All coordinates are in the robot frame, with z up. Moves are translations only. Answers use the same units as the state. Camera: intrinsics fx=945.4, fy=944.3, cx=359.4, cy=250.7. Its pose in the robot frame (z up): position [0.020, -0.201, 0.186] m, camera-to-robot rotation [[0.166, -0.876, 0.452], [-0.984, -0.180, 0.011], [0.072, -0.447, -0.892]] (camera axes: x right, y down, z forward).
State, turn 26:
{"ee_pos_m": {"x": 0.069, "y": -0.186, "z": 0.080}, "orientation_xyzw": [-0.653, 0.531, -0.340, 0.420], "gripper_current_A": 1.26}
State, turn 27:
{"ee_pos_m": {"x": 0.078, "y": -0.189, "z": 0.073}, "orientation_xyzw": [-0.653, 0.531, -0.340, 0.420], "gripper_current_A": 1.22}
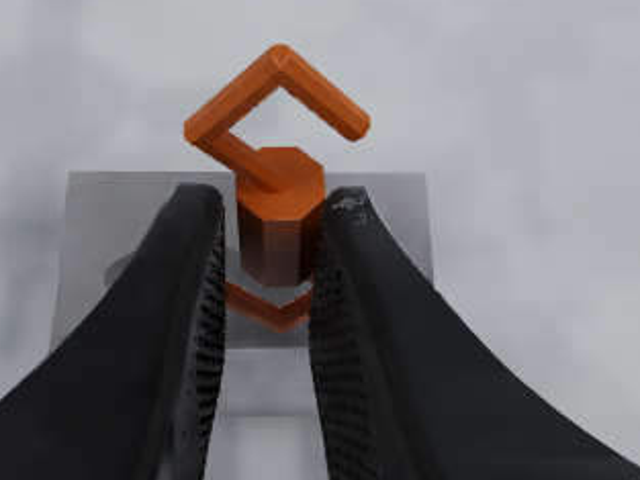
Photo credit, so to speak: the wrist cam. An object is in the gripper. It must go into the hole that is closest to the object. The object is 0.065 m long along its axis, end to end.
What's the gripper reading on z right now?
0.073
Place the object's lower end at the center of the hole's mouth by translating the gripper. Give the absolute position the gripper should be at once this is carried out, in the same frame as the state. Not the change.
{"x": 0.084, "y": -0.171, "z": 0.071}
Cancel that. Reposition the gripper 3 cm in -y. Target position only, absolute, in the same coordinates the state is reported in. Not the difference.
{"x": 0.078, "y": -0.219, "z": 0.073}
